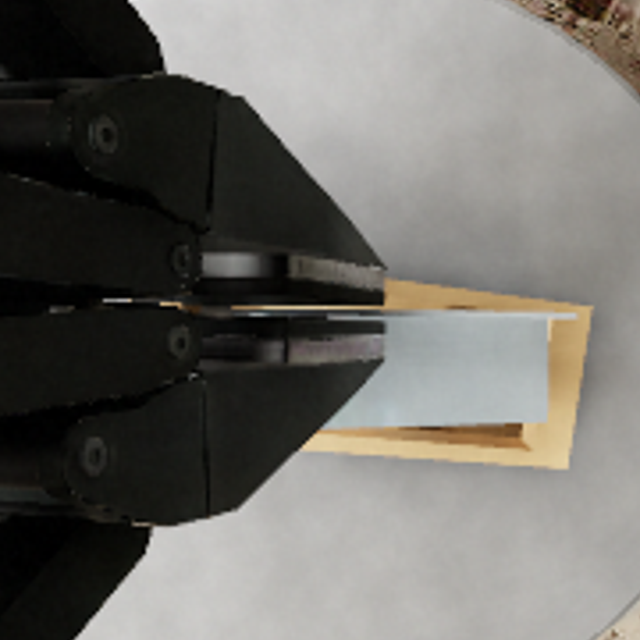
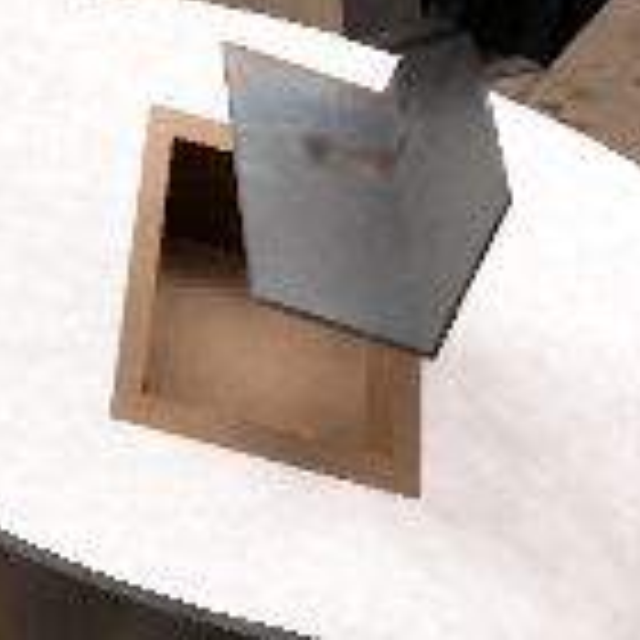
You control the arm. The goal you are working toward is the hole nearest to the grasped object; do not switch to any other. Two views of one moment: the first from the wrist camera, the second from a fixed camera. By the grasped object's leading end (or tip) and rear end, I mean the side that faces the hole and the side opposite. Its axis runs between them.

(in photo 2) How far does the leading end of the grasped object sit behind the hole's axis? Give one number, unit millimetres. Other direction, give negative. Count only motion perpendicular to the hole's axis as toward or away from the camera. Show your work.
Leading end at (323, 197), hole at (276, 289)
Gap along the axis ≈ 10.6 mm
Pushed straight in, it lands at (291, 297)
Its miss has a component of 3.9 px toward the viewer
Scale that way ≈ 4.84 px/mm
Offset = 3.9 / 4.84 = 0.8 mm
Answer: -0.8
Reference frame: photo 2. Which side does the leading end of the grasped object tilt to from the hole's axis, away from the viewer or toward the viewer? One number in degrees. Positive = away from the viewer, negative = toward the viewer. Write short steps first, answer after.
If it were straight, the grasped object would be seen about 65° from end-on
It's seen about 65° from end-on
Its rear end leans 65 - 65 = 0°
Answer: 0
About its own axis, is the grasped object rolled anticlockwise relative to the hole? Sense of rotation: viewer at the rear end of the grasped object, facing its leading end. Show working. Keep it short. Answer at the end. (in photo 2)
Across its leading end, its midline runs from (235, 168) to (410, 226)
Matched to the hole, that would run from (235, 163) to (410, 231)
So it's rolled about 7° anticlockwise
Answer: Yes
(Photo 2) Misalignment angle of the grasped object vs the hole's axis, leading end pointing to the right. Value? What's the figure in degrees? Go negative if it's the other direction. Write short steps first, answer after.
Leading end at (323, 197)
10 mm back along its center line: (366, 106)
If it were straight, that would be at (353, 100)
The difference has a component of 13.8 px to the right
At about 11.2 px/mm, that's 13.8 / 11.2 = 1.2 mm
Its rear end leans asin(1.2 / 10) = 7° that way, so its leading end points to the left
Answer: -7
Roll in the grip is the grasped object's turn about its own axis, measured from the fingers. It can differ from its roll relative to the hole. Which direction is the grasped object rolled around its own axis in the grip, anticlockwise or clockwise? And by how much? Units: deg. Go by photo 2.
1 deg anticlockwise
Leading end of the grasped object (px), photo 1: (385, 368)
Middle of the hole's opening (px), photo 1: (371, 366)
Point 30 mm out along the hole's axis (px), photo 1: (389, 400)
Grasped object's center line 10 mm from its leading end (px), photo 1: (395, 371)
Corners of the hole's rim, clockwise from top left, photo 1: (185, 269), (552, 317), (532, 450), (165, 422)
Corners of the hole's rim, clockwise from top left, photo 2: (172, 135), (398, 196), (391, 458), (142, 392)
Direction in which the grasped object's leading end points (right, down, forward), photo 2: [-0.38, 0.83, 0.41]
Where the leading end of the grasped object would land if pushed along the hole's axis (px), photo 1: (379, 358)
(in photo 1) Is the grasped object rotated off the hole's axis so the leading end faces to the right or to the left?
Left
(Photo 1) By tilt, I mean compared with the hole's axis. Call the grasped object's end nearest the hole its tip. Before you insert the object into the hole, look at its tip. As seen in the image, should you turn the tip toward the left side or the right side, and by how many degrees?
The right side, 3 degrees
